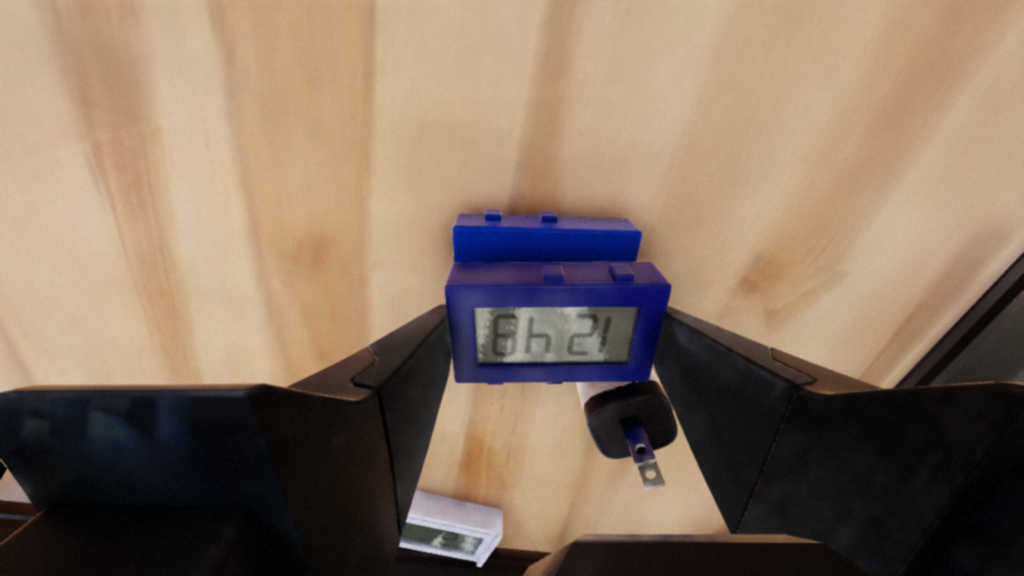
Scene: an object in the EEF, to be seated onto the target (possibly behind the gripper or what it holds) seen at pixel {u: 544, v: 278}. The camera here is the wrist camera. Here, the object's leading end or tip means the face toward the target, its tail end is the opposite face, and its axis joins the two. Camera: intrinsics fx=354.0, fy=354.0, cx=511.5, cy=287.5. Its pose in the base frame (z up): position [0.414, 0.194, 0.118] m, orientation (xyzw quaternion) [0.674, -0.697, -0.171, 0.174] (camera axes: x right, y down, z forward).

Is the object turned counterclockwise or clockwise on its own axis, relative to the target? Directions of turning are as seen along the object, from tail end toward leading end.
counterclockwise

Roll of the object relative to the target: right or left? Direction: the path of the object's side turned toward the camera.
left

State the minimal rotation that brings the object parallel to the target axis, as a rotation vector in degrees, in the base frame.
[0, 1, 0]

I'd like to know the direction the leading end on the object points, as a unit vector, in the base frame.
[0.01, 0.00, -1.00]

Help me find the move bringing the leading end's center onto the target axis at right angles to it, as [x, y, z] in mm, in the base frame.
[6.6, 1.0, 0.0]

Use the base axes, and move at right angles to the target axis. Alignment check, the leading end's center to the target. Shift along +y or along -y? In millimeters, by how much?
+y, 1.0 mm

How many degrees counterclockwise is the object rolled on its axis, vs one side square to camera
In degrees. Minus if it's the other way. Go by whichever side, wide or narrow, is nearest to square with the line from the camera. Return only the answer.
-12

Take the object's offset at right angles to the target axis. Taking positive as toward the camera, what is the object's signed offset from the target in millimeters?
-6.7 mm

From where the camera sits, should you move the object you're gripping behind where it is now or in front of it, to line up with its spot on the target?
In front

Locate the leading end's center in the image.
[549, 309]

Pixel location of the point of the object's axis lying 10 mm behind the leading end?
[553, 328]

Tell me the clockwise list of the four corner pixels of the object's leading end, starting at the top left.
[451, 261], [653, 260], [634, 351], [460, 352]

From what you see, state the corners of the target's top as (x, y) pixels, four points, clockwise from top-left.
[450, 225], [645, 231], [624, 324], [455, 320]

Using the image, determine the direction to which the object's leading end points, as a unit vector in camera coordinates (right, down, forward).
[-0.01, -0.48, 0.88]

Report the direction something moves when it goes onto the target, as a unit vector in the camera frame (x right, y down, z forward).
[-0.01, -0.47, 0.88]

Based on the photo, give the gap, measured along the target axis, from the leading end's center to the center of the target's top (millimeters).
8.5 mm

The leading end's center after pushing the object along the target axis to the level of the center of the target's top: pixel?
[547, 296]

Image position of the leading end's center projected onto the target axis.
[546, 291]

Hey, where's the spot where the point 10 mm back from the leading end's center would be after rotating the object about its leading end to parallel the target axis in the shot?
[553, 328]
